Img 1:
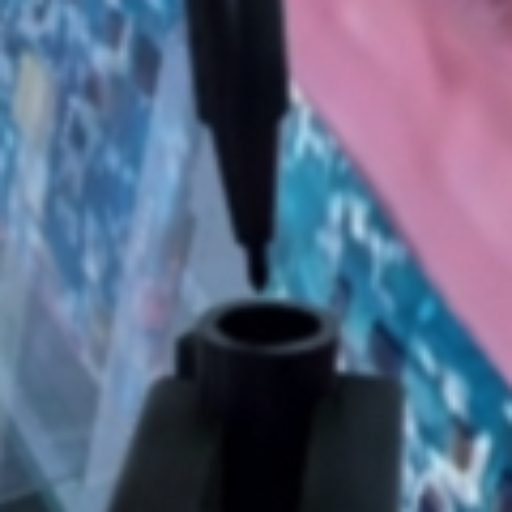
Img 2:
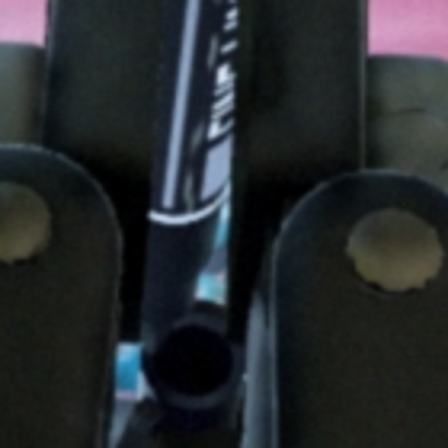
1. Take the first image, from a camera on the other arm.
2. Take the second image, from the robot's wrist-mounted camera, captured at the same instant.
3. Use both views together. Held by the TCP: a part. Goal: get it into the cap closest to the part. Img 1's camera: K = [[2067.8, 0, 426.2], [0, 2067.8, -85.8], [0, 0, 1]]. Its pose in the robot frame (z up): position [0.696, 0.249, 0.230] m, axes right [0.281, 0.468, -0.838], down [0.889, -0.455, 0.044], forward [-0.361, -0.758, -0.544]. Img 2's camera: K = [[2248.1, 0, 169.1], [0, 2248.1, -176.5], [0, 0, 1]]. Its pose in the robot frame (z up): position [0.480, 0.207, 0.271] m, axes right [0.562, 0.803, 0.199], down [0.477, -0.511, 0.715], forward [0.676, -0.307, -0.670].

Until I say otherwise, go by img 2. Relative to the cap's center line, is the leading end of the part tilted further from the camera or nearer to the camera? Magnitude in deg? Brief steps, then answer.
If it were straight, the part would be seen about 29° from end-on
It's seen about 23° from end-on
Its rear end leans 29 - 23 = 6° nearer to the camera, so its leading end points further from the camera
=> Further, 6 deg
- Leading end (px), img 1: [259, 292]
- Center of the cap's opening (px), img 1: [268, 325]
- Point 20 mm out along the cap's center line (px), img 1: [276, 71]
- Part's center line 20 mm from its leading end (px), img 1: [238, 47]
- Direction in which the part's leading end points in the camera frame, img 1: [0.06, 0.97, 0.24]
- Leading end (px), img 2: [150, 349]
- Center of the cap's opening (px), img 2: [193, 360]
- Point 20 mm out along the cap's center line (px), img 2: [209, 258]
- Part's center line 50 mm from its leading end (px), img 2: [180, 117]
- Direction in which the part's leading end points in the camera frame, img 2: [-0.06, 0.58, 0.81]
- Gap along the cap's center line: 0.8 mm
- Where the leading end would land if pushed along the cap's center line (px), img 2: [150, 353]
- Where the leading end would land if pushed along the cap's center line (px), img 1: [259, 302]
